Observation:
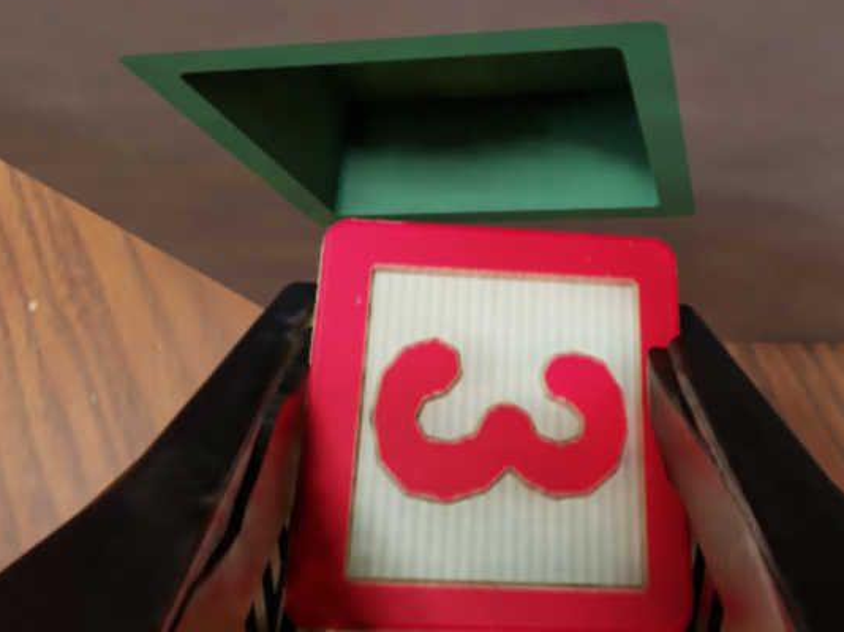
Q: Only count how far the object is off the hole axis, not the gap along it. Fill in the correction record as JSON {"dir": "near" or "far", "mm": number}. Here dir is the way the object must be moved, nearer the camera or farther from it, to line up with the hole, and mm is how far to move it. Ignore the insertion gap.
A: {"dir": "near", "mm": 11.2}

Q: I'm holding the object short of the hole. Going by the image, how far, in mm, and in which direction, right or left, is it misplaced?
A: 4.0 mm, right

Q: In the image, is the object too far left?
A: No
